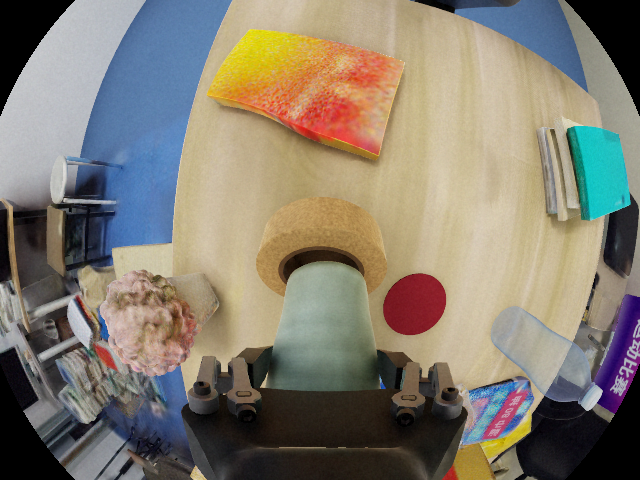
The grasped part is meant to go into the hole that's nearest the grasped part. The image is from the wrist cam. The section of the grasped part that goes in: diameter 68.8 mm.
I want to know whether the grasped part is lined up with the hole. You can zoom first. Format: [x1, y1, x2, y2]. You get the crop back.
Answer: [210, 170, 460, 420]
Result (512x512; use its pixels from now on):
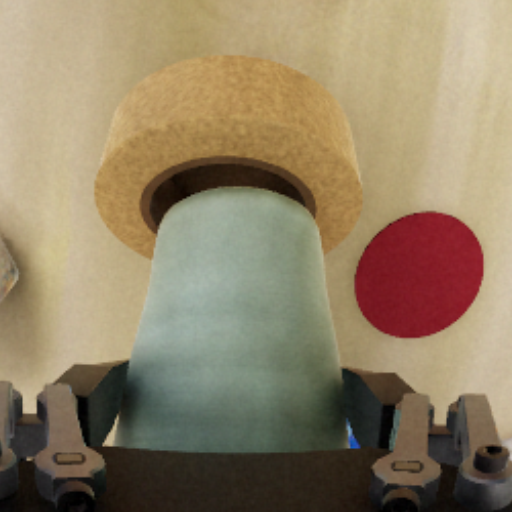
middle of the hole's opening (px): [227, 215]
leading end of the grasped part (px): [238, 229]
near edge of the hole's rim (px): [228, 162]
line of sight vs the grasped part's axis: 57°
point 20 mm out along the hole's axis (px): [226, 253]
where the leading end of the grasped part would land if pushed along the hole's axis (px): [239, 206]
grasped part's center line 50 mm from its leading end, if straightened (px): [235, 341]
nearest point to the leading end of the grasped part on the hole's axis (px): [226, 238]
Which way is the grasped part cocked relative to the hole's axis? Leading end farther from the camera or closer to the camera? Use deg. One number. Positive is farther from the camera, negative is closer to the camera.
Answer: -1
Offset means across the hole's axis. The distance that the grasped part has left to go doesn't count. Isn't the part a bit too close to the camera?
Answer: Yes
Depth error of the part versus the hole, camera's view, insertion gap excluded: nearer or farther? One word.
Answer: nearer
